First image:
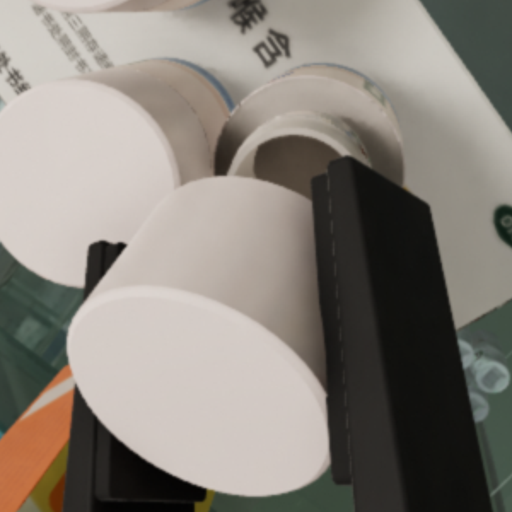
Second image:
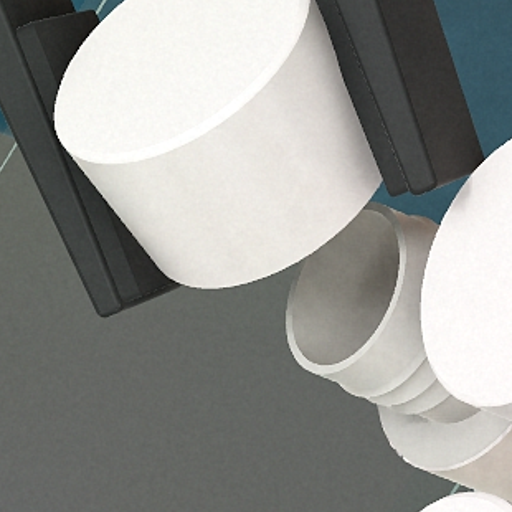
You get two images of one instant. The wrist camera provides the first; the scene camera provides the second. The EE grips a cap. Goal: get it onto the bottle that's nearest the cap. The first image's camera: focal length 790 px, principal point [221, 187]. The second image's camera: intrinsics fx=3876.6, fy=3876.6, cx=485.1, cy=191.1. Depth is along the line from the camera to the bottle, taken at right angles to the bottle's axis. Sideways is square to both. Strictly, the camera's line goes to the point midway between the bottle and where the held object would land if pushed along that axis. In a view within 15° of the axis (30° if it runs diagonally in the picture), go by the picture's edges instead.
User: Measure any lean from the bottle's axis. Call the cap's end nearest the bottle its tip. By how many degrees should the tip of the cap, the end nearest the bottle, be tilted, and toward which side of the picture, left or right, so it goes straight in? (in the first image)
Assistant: 2° to the left
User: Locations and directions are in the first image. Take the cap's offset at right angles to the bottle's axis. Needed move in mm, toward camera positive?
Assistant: 9.8 mm
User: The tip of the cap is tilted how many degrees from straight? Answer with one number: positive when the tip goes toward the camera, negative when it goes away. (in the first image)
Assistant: +25°
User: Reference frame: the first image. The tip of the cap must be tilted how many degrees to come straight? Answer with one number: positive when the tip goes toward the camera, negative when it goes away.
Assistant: -25°
